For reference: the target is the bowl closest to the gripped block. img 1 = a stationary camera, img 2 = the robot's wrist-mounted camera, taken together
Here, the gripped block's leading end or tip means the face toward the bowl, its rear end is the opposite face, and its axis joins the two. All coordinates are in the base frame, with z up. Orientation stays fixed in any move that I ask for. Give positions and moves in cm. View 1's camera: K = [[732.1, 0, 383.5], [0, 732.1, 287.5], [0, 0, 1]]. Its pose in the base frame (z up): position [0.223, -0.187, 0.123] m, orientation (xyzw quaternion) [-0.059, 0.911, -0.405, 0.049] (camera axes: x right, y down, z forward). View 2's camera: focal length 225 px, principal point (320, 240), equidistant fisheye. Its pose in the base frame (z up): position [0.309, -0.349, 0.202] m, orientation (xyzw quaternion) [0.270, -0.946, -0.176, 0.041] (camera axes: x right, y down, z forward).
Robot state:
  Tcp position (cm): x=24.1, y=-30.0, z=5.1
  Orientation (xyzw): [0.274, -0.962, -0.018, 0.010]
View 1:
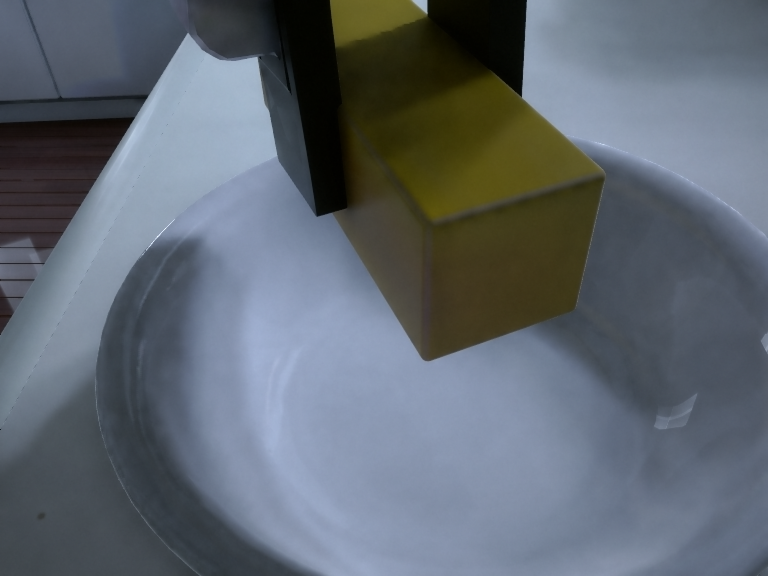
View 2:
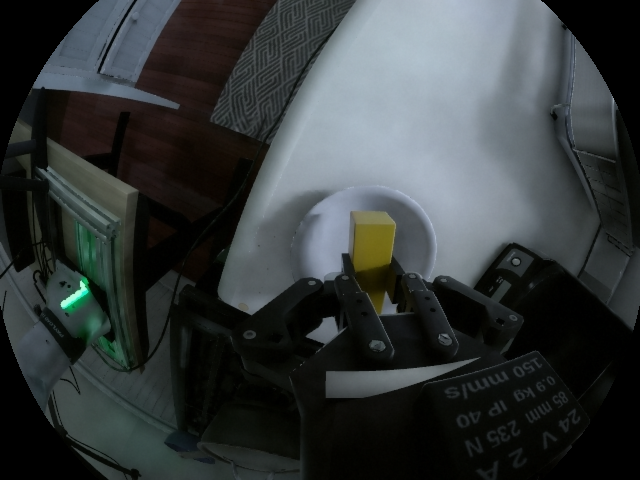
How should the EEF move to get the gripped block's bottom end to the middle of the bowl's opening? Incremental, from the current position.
x=-1.2, y=0.6, z=-1.9
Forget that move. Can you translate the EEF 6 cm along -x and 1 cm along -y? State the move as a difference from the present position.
x=-6.0, y=-1.0, z=0.0
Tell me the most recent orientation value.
[0.274, -0.962, -0.018, 0.010]
